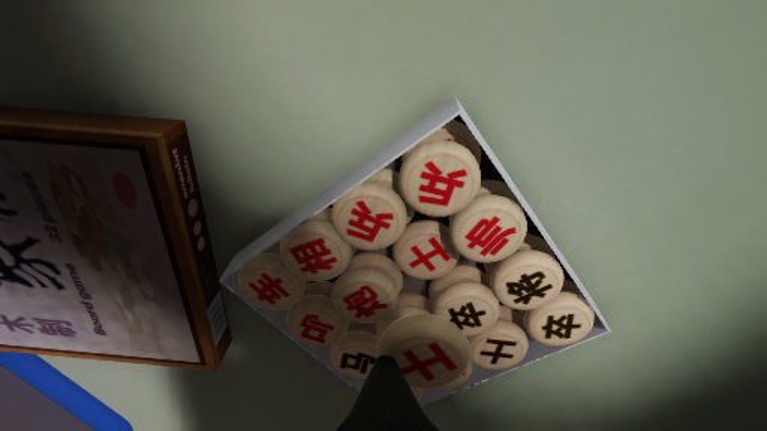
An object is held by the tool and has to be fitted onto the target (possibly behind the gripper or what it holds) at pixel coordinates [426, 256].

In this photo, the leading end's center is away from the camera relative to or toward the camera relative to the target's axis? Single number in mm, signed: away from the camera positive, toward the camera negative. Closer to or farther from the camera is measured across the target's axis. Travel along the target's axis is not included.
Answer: +1.5
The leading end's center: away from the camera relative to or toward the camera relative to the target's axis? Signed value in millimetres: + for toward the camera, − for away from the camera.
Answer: -1.5
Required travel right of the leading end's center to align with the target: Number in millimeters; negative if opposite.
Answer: +2.5
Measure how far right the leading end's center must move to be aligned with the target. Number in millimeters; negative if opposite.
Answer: +2.5
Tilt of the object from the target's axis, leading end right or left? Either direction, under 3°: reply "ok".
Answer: ok
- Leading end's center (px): [423, 341]
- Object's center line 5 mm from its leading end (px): [423, 354]
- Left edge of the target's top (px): [394, 258]
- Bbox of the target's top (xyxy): [394, 230, 458, 281]
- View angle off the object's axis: 49°
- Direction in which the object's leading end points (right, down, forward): [0.08, -0.51, 0.86]
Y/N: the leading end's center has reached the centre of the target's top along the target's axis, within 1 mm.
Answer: No
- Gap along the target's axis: 39.6 mm
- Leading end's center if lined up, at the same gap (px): [431, 337]
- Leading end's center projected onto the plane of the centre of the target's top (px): [420, 260]
